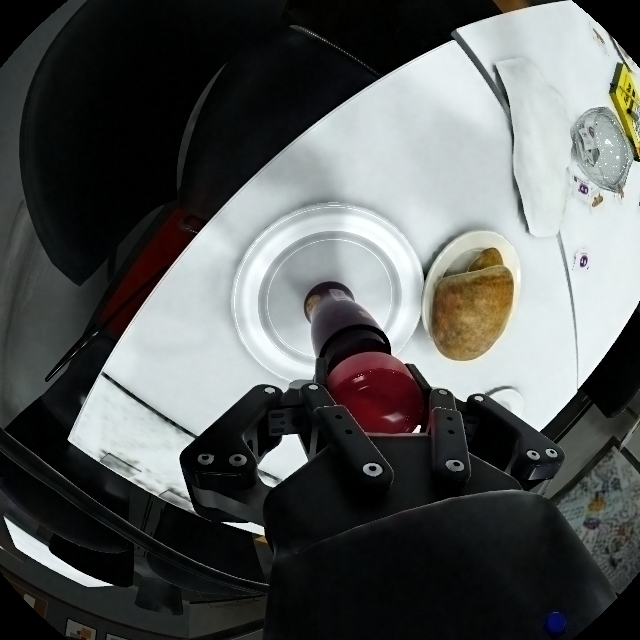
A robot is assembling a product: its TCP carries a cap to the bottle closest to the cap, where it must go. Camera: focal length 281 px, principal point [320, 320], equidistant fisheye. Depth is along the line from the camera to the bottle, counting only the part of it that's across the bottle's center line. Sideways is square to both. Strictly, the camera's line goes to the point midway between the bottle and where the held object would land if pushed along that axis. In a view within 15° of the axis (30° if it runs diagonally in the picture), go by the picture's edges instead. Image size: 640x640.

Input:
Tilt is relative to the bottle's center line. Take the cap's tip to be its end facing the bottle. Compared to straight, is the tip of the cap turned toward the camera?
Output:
No

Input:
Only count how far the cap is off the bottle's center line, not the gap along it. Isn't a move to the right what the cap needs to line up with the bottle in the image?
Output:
Yes

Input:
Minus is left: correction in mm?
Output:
2 mm

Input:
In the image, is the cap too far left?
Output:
Yes

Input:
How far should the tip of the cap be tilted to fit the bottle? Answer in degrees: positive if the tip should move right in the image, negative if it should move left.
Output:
-5°

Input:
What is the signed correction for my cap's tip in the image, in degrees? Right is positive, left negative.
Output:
-5°

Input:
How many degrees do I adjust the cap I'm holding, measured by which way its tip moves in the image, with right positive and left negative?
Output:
-5°
